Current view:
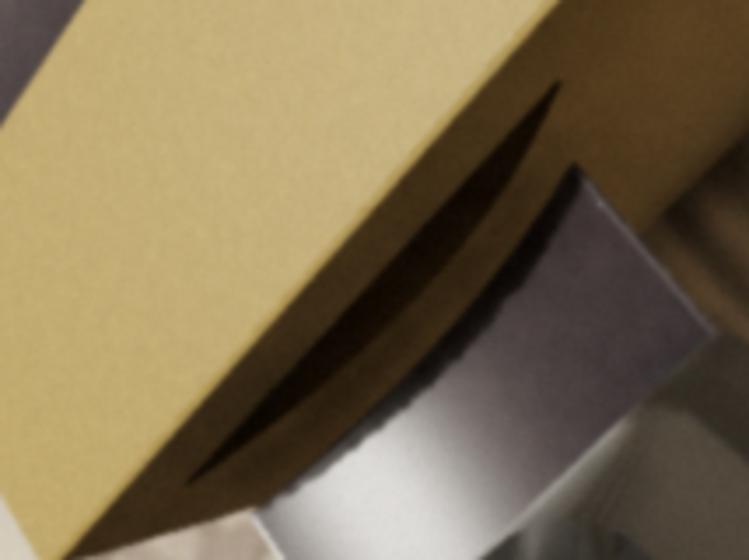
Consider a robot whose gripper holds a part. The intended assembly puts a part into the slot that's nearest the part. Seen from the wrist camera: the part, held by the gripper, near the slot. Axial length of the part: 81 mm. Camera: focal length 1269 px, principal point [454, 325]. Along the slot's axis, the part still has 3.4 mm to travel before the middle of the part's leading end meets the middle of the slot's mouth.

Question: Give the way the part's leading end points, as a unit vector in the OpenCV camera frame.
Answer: [-0.58, -0.75, 0.32]
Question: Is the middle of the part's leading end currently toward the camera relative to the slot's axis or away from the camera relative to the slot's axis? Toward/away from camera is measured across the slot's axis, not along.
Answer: away
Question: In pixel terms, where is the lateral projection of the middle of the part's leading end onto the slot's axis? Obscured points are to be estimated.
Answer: [405, 332]
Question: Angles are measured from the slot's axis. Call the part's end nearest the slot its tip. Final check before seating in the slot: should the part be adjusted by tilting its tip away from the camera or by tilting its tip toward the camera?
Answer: It should be adjusted by tilting its tip 2° toward the camera.
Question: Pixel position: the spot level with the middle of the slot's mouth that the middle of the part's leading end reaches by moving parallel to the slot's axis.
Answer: [393, 323]
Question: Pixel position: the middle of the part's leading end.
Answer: [413, 352]
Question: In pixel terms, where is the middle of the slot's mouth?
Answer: [383, 302]
